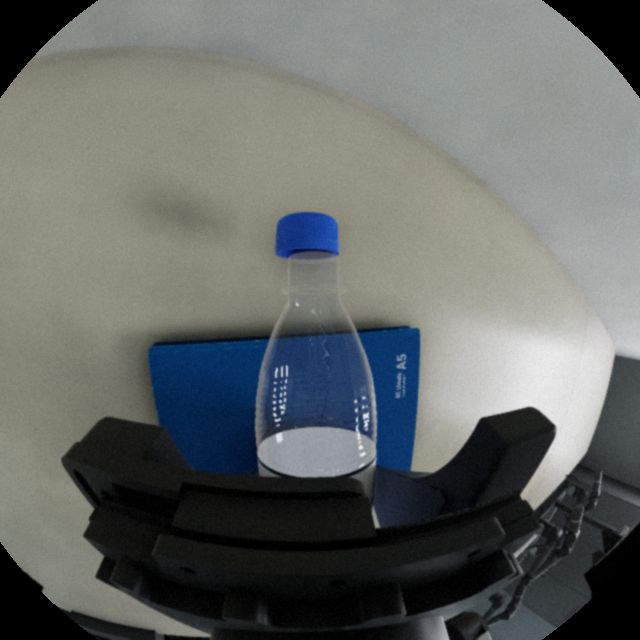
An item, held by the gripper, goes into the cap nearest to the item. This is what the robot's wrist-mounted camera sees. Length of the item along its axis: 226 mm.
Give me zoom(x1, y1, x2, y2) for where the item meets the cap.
zoom(190, 220, 430, 460)
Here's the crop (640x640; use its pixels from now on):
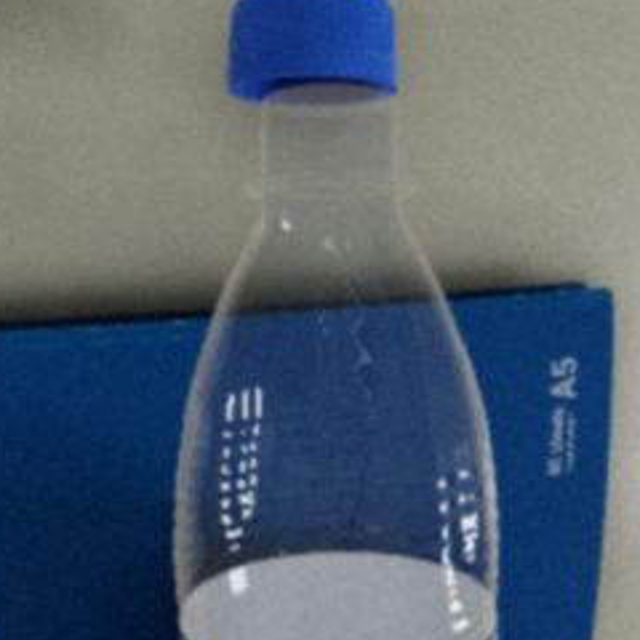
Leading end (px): (329, 101)
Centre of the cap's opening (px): (312, 91)
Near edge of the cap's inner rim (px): (311, 75)
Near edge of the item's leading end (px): (330, 83)
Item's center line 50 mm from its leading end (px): (333, 368)
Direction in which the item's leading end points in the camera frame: [-0.02, -1.00, 0.03]
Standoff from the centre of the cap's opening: 1.5 mm
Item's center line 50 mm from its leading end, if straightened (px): (329, 365)
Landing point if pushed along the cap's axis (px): (329, 94)

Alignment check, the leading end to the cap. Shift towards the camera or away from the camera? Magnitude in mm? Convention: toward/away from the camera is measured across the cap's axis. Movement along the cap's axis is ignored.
Unclear from this view: probably between 7.0 mm towards and 4.0 mm away. A closer look or another angle would help.

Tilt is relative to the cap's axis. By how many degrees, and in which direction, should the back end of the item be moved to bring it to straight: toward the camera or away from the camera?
4°, away from the camera

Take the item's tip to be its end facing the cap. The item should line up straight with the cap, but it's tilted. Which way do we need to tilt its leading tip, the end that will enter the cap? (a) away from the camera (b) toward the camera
b
